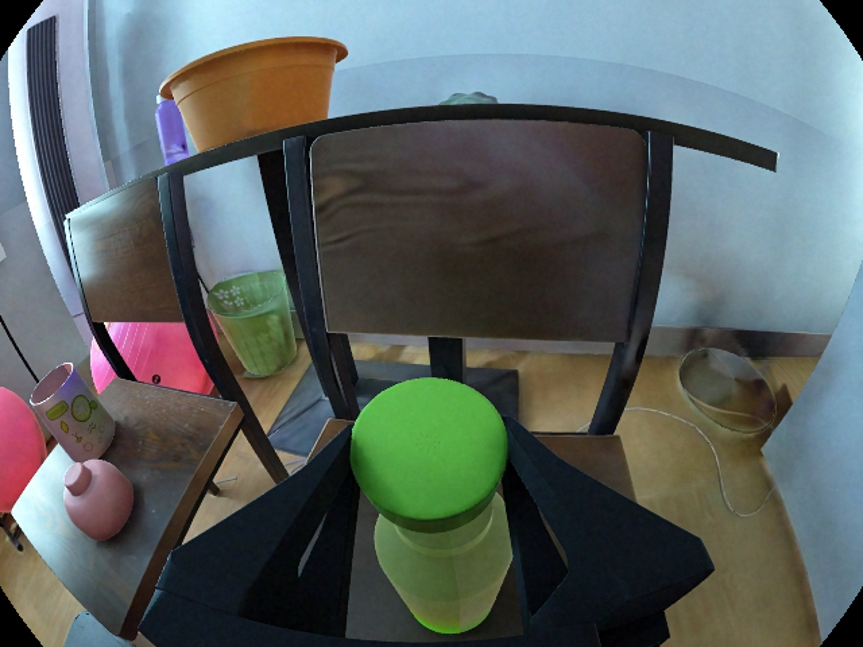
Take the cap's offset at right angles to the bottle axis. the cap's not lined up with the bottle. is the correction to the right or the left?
to the right
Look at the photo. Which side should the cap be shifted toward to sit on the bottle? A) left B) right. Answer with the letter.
B
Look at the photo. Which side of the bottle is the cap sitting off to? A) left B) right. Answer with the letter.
A
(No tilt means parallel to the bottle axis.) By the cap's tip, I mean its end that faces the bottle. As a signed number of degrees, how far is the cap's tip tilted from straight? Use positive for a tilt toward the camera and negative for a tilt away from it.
-12°
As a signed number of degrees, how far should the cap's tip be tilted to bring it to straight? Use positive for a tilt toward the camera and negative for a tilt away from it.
+12°
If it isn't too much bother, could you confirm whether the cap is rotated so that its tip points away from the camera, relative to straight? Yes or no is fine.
Yes
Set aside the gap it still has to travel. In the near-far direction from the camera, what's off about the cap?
It's too far from the camera.
